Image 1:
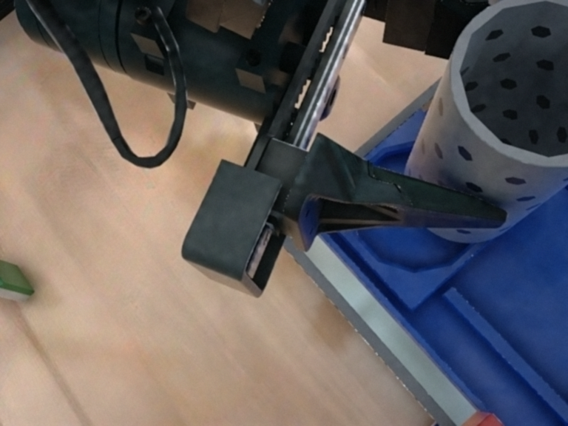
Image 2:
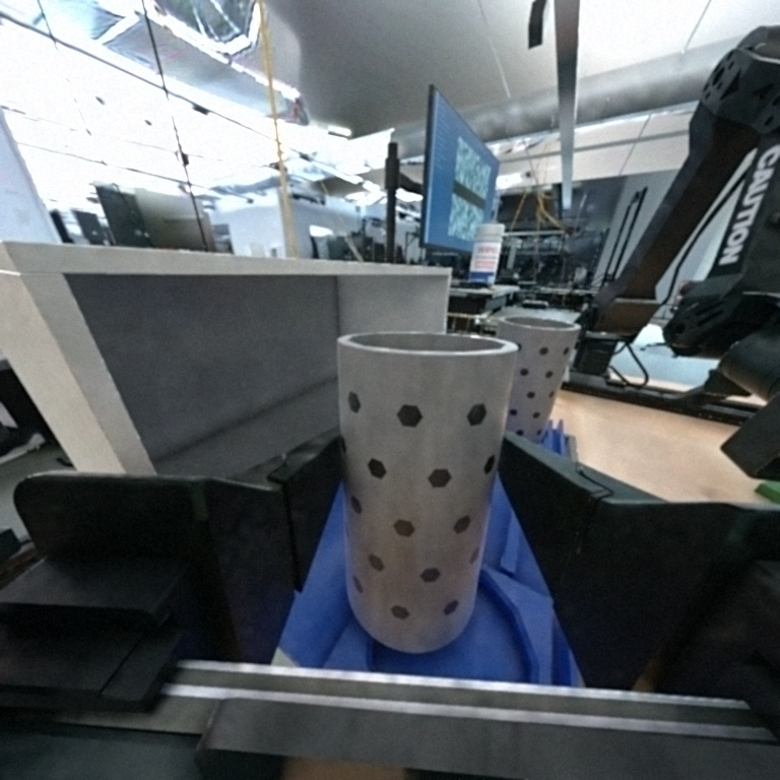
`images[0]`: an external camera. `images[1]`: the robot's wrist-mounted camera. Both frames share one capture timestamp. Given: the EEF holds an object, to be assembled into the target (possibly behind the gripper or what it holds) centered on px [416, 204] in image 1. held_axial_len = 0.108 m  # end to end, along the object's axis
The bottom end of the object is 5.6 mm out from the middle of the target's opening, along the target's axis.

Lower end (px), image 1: (465, 183)
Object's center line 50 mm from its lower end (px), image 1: (494, 145)
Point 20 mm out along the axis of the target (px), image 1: (416, 191)
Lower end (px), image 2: (409, 573)
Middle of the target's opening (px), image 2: (448, 633)
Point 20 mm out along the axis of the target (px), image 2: (454, 606)
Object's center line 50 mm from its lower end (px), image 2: (415, 483)
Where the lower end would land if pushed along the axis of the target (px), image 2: (408, 581)
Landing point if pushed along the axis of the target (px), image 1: (463, 187)

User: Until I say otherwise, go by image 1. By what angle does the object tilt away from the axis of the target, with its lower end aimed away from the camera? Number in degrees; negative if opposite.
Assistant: 0

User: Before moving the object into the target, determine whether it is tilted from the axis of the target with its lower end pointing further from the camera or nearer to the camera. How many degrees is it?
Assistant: 0°

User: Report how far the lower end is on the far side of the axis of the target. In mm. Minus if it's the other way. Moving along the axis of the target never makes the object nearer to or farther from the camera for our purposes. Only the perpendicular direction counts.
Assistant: 12.6

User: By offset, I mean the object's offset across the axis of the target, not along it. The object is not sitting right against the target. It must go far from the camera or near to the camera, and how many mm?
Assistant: Near to the camera, by 12.6 mm.

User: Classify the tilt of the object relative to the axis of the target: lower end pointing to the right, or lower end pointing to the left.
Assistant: Left

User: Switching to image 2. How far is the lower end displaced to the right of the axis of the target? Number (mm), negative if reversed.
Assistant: -20.0
